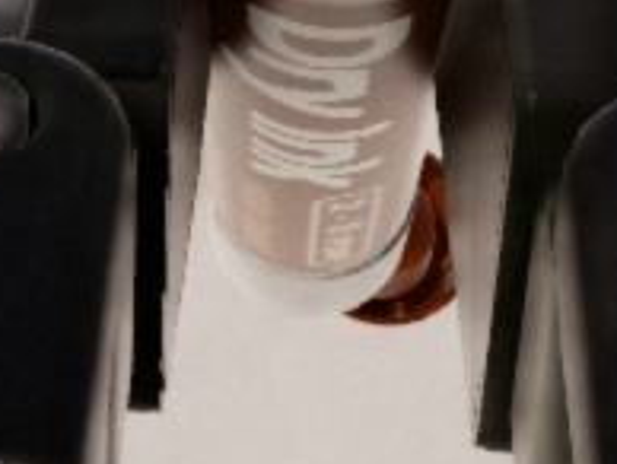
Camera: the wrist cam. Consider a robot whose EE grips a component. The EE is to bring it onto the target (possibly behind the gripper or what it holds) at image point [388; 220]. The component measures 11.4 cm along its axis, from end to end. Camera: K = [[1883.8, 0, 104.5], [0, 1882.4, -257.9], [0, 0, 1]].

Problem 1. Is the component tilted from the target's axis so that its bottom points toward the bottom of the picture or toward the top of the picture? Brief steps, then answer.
Bottom at x=306, y=218
50 mm back along its center line: x=322, y=40
If it were straight, that would be at x=324, y=96
The difference has a component of 56.6 px toward the top of the picture
At about 14.7 px/mm, that's 56.6 / 14.7 = 3.9 mm
Its top leans asin(3.9 / 50) = 4° that way, so its bottom points toward the bottom of the picture
So: down
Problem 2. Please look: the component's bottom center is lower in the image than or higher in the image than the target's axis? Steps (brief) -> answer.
Bottom at x=306, y=218, target at x=388, y=220
Gap along the axis ≈ 7.8 mm
Pushed straight on, it lands at x=304, y=231
Its miss has a component of 9.6 px toward the bottom of the picture
Scale that way ≈ 10.76 px/mm
Offset = 9.6 / 10.76 = 0.9 mm
So: lower
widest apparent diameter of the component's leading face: 201 px
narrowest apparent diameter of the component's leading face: 194 px
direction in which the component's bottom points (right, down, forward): [0.07, 0.46, 0.88]
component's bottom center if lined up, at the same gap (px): x=393, y=207
